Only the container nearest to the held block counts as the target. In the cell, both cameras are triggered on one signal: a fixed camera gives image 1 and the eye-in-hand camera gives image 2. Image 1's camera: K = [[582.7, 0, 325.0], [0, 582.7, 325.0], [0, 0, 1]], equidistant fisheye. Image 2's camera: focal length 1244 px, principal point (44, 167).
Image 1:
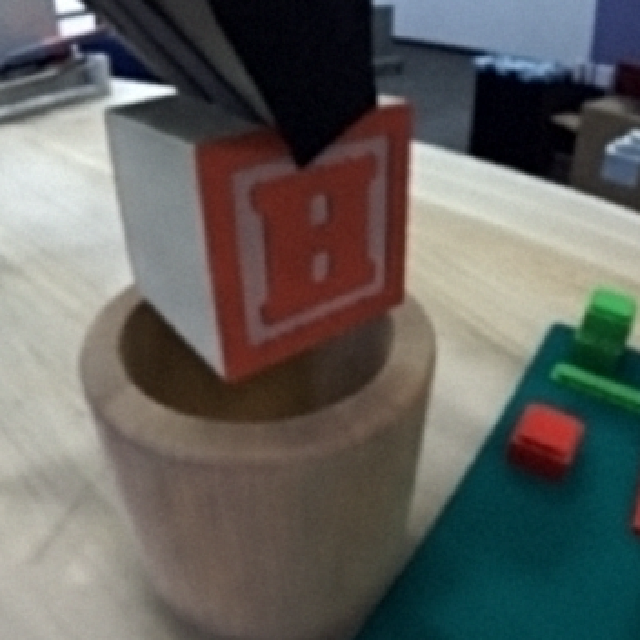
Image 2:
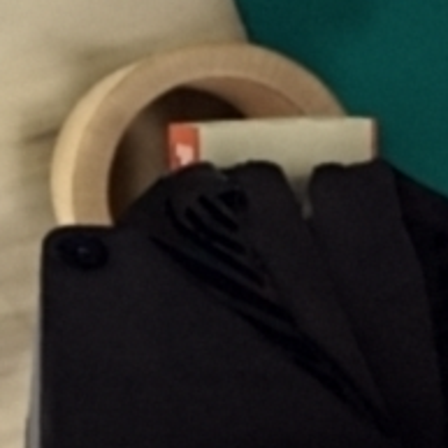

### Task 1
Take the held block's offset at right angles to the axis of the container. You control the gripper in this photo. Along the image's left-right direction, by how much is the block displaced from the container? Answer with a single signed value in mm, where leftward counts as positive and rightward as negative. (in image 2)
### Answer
-4.1 mm
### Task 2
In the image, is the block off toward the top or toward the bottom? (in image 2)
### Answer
Bottom
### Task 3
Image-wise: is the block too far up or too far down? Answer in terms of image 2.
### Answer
Too far down
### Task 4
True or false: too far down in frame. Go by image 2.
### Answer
True
